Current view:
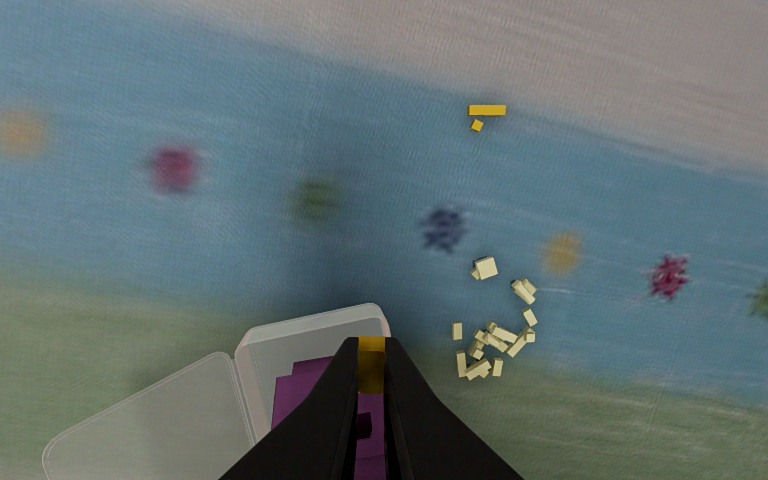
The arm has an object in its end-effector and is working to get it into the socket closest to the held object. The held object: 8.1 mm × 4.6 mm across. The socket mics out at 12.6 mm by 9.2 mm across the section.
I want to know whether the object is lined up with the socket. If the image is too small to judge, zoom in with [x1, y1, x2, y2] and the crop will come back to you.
[290, 280, 490, 480]
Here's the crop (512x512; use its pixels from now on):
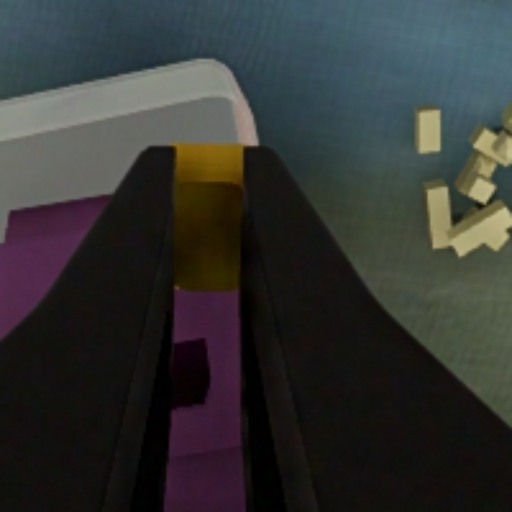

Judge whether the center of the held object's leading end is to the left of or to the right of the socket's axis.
Right

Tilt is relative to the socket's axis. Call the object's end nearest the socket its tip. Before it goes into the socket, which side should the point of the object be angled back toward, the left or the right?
It should be angled back toward the right.

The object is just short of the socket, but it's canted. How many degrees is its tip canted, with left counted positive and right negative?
+6°

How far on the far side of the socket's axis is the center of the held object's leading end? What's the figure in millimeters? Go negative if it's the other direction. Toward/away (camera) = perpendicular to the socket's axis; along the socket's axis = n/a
-8.3

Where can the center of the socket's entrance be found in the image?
(157, 377)

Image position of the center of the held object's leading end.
(207, 278)

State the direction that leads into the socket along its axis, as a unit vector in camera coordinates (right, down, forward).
[0.08, 0.87, 0.49]

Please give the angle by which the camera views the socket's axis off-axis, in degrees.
38°

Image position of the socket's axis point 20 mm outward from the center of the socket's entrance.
(137, 260)

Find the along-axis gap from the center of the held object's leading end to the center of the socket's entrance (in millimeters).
24.1 mm

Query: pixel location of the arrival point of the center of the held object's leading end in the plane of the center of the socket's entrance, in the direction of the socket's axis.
(227, 425)
